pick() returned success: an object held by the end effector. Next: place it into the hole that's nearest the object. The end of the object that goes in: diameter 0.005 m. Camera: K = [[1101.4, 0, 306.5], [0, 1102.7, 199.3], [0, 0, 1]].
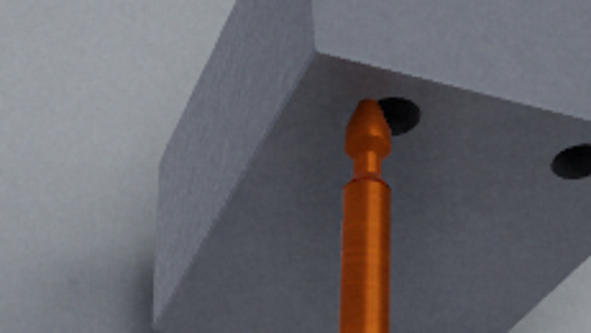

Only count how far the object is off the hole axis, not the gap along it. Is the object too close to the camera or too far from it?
Too close
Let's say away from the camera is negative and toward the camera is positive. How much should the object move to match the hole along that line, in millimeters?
-4 mm
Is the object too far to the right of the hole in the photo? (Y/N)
N
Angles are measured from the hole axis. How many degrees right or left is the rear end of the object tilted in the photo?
6° left.
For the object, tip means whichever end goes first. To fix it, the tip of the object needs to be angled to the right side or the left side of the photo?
It needs to be angled to the left side.
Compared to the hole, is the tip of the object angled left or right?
Right.
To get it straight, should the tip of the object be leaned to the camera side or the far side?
Lean it 3° to the far side.
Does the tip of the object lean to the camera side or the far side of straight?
It leans to the camera side, by 3°.
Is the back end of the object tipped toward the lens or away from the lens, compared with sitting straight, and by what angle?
Away from the lens, 3°
